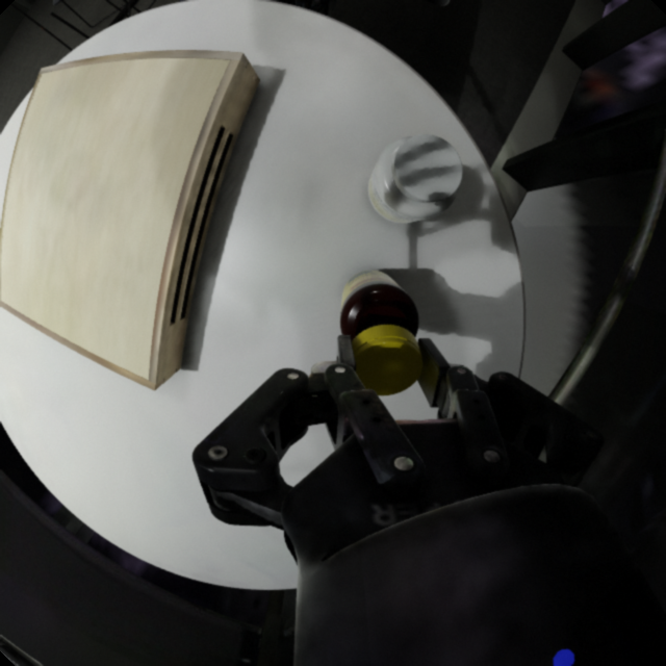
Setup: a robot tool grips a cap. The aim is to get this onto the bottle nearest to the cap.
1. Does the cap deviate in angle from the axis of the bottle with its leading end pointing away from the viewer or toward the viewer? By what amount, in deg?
Toward, 19°
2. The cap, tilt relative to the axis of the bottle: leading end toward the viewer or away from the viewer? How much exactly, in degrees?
Toward, 19°
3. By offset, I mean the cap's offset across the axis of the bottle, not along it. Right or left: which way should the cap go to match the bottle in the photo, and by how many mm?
Right, 4 mm
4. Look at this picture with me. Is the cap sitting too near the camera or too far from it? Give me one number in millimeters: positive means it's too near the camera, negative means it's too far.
-8 mm
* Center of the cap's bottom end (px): x=383, y=353
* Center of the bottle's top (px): x=383, y=333
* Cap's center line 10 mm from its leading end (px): x=385, y=365
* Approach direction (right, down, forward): [0.05, -0.30, 0.95]
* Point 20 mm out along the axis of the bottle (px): x=387, y=344
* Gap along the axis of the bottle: 0.9 cm
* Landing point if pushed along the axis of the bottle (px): x=381, y=348
